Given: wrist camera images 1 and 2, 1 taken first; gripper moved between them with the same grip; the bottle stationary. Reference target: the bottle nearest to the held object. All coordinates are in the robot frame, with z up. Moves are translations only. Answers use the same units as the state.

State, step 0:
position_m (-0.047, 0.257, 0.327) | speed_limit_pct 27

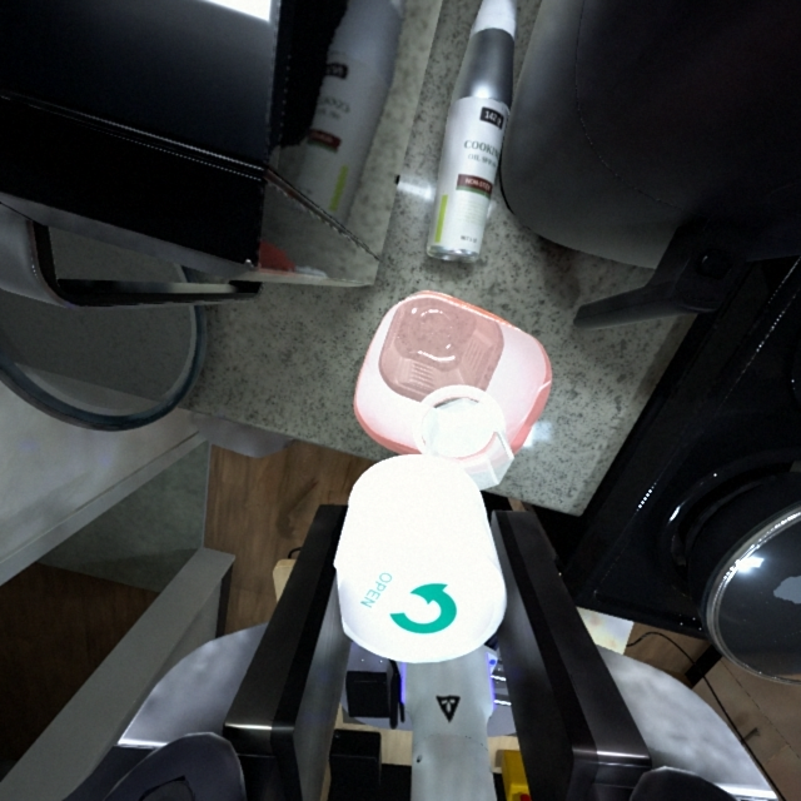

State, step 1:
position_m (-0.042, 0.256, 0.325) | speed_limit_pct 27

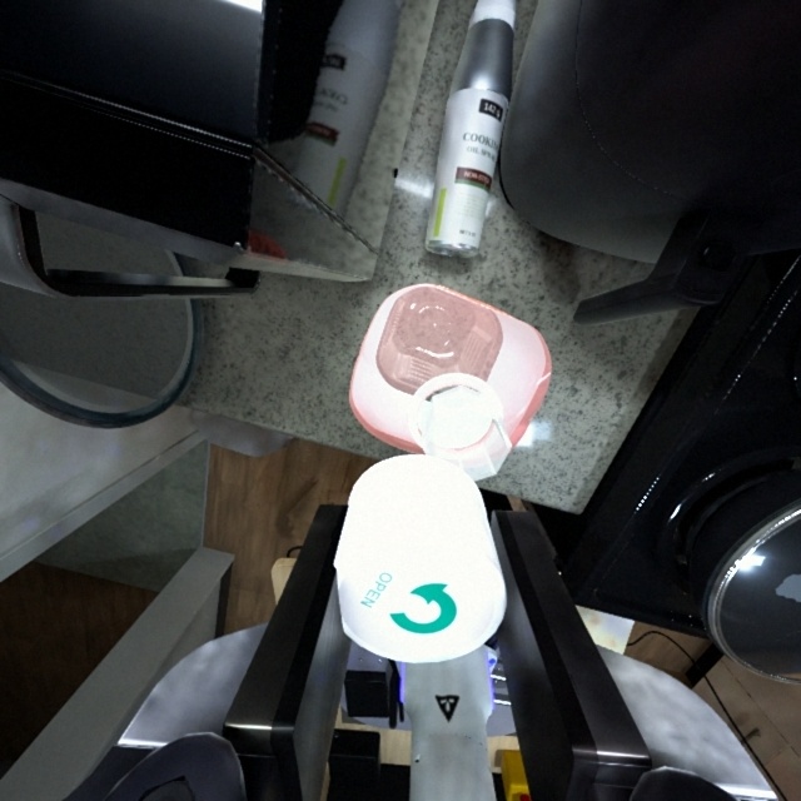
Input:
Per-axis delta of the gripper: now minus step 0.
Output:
(0.005, -0.001, -0.002)
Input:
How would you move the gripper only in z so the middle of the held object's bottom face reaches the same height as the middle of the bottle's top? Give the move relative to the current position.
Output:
(0.000, 0.000, -0.020)
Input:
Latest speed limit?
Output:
27%
